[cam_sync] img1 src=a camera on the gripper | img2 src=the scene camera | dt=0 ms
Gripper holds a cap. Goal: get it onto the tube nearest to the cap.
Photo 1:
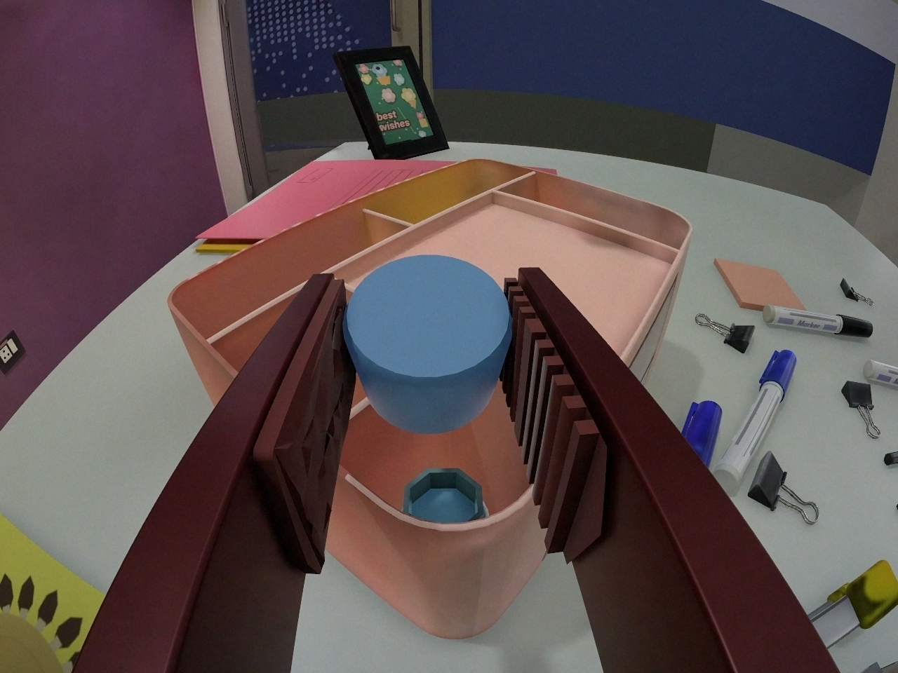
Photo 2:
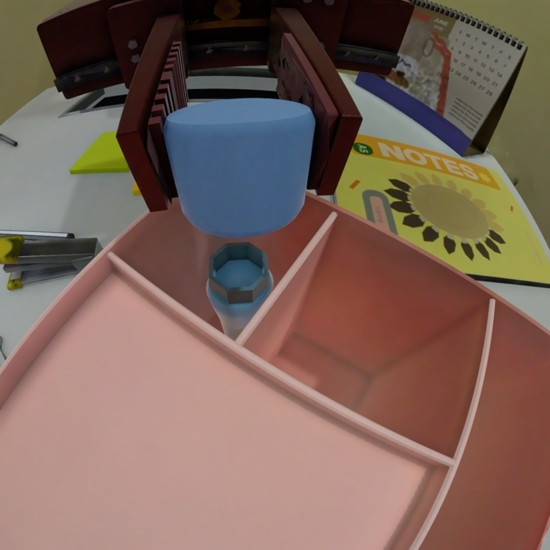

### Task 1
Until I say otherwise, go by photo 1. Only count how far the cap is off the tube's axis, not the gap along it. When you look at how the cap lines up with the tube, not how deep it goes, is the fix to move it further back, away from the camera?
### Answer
No

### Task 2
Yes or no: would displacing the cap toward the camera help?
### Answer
Yes

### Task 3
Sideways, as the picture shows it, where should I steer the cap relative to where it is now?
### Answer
Further right

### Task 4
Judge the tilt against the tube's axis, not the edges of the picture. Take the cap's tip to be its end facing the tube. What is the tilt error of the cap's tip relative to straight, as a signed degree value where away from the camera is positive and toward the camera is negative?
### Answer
+13°
